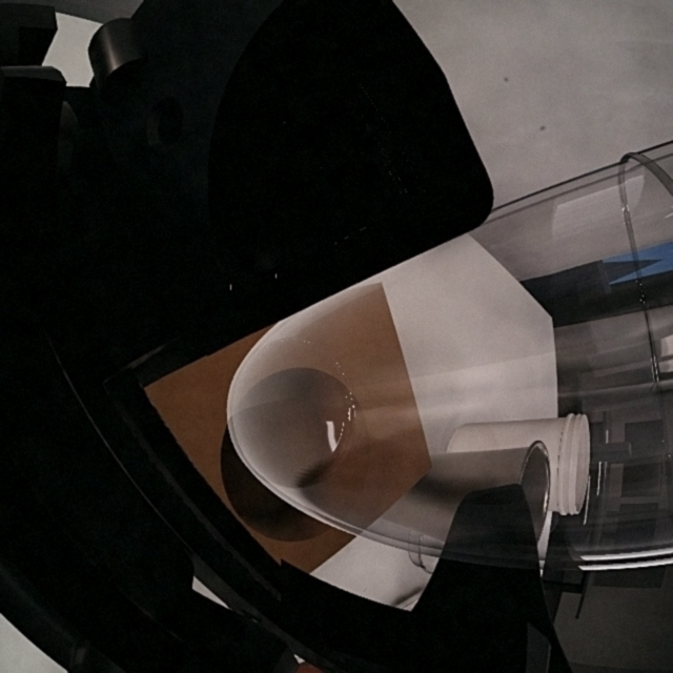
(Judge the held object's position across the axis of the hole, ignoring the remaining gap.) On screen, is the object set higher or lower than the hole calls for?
higher

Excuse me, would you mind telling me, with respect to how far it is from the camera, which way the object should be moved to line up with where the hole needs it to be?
Farther from the camera

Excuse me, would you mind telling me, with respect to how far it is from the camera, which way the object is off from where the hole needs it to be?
Too near the camera

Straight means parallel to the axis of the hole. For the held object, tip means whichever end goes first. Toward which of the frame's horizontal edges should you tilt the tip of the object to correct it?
Toward the top edge

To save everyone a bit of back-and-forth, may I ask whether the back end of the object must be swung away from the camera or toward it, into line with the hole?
Toward

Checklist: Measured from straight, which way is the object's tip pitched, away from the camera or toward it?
The tip is pitched 1.7° toward the camera.

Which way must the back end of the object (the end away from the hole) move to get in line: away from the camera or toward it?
Toward it
